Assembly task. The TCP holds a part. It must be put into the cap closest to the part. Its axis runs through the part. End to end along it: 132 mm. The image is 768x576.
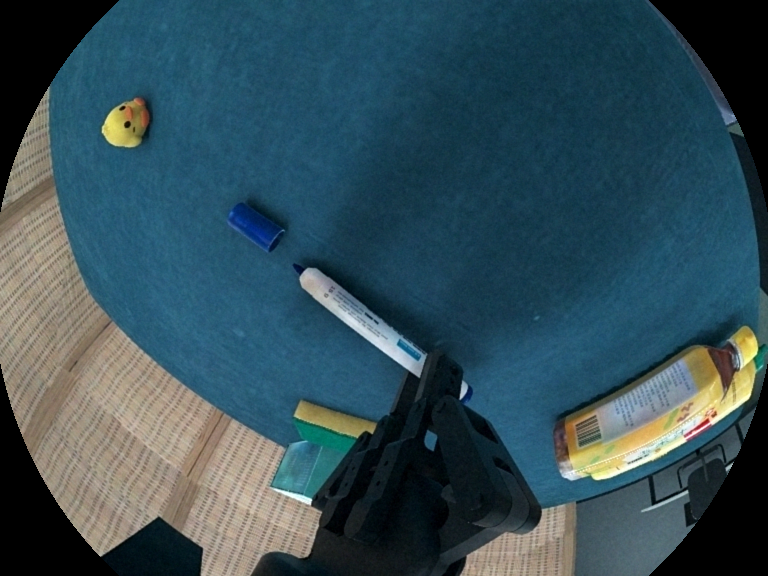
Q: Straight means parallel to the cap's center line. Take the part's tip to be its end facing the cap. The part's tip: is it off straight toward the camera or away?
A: Away, by 5°.

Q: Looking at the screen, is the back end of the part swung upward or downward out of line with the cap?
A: downward

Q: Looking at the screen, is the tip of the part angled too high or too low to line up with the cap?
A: Too high

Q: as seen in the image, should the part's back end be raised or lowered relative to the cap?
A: it should be raised.

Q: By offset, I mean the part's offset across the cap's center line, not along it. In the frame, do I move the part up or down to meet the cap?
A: up

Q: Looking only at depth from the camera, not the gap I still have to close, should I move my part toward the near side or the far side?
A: Toward the near side.

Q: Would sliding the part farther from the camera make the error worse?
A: Yes
